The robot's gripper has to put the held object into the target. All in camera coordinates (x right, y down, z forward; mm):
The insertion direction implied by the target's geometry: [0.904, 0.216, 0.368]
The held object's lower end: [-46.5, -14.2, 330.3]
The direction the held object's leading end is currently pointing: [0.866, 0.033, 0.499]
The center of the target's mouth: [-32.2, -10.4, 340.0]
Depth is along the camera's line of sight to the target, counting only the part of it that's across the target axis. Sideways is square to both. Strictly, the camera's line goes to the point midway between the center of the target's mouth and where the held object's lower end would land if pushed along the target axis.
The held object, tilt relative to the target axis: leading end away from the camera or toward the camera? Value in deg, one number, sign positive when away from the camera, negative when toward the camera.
9

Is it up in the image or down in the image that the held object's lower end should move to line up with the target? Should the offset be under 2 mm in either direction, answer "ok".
ok

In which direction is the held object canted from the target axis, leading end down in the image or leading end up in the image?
Up

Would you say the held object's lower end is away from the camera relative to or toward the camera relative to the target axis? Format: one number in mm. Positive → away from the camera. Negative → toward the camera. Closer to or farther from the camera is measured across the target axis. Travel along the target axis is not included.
-3.6
